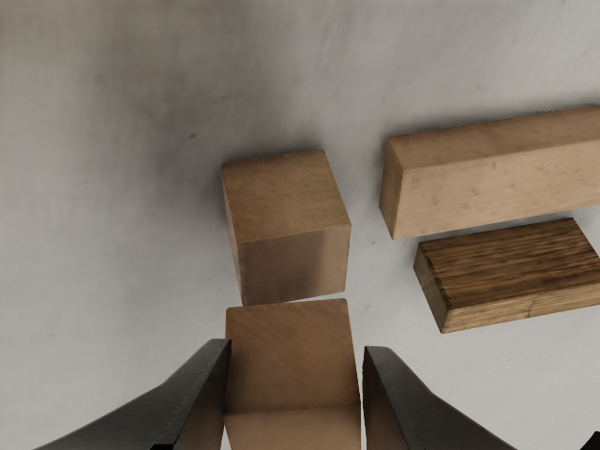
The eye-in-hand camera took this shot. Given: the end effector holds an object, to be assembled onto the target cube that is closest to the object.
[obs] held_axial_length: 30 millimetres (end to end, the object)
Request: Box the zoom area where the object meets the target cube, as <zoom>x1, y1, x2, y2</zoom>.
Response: <zoom>80, 110, 420, 450</zoom>
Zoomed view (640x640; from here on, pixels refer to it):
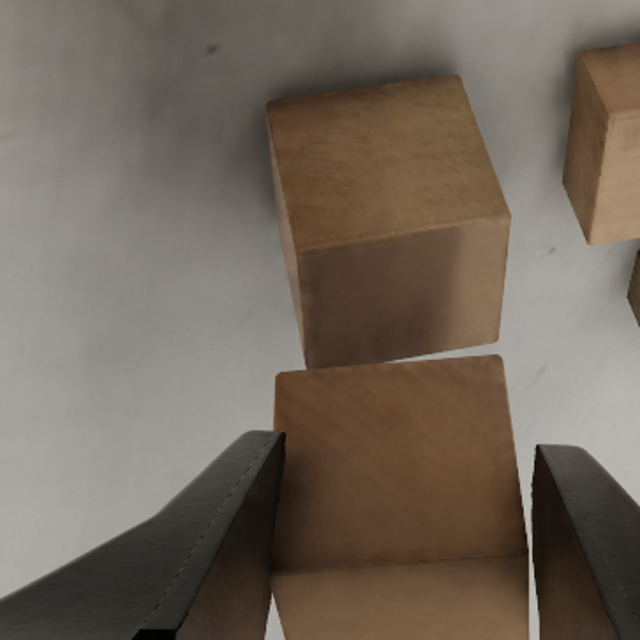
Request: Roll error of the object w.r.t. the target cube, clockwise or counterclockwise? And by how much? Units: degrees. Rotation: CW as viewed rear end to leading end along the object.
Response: 4° counterclockwise
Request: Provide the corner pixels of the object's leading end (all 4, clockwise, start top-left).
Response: [274, 369], [502, 350], [506, 485], [303, 501]
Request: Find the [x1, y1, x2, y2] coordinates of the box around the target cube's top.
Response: [294, 215, 514, 379]
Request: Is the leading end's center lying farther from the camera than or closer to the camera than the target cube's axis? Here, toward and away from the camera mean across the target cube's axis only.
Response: Farther
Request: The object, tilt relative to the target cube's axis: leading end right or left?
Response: Right
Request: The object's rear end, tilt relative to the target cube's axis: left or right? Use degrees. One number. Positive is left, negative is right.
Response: 9
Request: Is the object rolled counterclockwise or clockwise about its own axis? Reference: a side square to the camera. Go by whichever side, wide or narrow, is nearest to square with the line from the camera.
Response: Counterclockwise
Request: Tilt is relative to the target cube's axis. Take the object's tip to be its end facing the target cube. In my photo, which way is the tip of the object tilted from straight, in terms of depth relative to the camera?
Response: Away from the camera
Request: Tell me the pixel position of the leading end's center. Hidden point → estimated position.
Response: [396, 430]
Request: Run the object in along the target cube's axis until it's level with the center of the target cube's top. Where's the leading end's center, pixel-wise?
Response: [373, 334]
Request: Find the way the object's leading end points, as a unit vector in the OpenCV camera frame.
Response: [-0.05, -0.67, 0.74]
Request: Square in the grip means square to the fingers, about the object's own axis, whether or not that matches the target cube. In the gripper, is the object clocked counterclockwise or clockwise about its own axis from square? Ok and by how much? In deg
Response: 5° counterclockwise
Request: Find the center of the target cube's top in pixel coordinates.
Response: [405, 301]
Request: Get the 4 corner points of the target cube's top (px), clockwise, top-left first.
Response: [294, 251], [514, 215], [500, 345], [306, 379]
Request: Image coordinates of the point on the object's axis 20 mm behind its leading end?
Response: [403, 557]
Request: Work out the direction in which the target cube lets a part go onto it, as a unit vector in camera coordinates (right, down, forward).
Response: [-0.22, -0.73, 0.65]
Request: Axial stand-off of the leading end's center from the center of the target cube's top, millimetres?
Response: 16.7 mm
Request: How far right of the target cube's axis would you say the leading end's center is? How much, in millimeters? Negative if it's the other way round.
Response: -5.7
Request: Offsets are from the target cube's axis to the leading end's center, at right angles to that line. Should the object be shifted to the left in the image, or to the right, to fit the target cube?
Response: It should be shifted to the right.
